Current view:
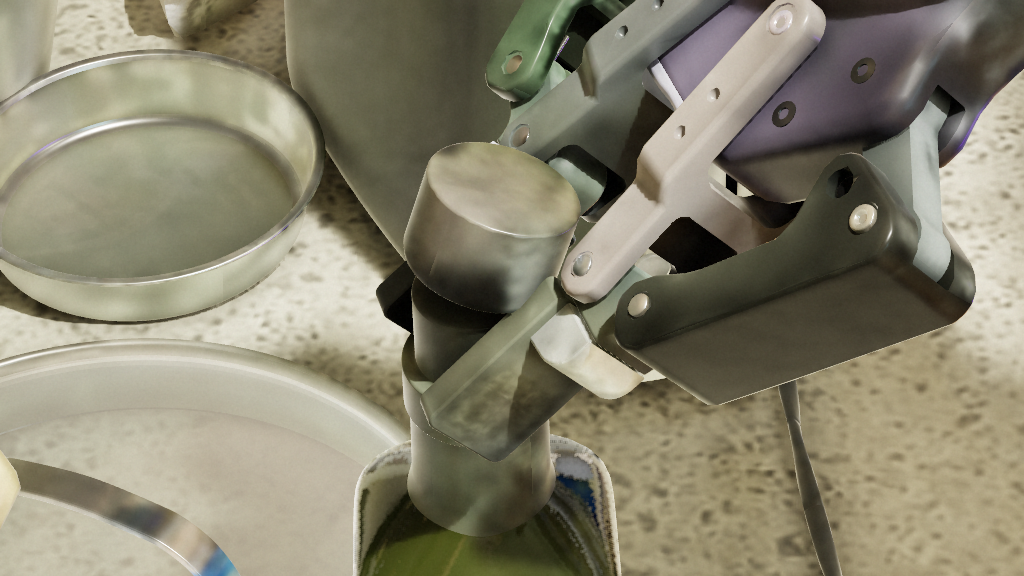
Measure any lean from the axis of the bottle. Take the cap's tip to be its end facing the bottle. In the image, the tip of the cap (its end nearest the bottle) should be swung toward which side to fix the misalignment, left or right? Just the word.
right
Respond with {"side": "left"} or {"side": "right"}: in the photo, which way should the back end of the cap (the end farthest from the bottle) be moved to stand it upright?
{"side": "left"}
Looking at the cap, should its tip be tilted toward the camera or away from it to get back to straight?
away
